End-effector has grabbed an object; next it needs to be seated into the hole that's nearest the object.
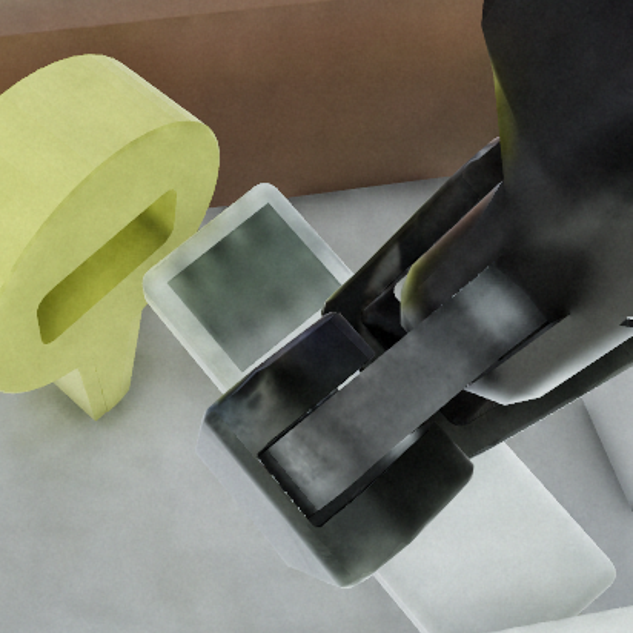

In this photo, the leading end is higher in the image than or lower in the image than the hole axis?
higher
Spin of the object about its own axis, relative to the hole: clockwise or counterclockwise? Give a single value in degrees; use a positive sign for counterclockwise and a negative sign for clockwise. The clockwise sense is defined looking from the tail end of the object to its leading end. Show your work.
Across its leading end, its midline runs from (139, 283) to (261, 187)
Matched to the hole, that would run from (140, 277) to (258, 195)
So it's rolled about 14° counterclockwise
So: 14
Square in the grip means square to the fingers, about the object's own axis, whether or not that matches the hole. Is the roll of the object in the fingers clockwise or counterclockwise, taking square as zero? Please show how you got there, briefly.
Across its leading end, its midline runs from (139, 283) to (261, 187)
Square in the fingers, that would run from (141, 274) to (256, 199)
So it's rolled about 20° counterclockwise
So: counterclockwise
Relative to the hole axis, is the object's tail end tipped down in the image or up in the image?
down
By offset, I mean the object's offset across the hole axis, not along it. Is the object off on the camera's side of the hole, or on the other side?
the other side
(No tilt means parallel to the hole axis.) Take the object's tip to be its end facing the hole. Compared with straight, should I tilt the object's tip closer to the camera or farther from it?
Farther from the camera.
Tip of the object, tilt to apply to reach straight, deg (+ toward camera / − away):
-6°
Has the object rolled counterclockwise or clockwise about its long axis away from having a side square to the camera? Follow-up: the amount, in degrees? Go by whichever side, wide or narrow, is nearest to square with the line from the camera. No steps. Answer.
clockwise, 12°
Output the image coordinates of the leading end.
(201, 235)
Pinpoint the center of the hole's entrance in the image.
(109, 266)
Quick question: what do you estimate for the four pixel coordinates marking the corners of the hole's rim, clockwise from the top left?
(34, 303), (178, 181), (173, 235), (43, 350)
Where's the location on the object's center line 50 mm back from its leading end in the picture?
(333, 388)
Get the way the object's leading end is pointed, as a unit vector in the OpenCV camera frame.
[-0.62, -0.76, 0.19]
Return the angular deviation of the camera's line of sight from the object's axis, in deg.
77°
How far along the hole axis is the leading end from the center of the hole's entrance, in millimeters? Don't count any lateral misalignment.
8.3 mm
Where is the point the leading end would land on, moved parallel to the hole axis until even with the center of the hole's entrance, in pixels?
(176, 216)
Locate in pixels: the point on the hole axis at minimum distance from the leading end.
(134, 287)
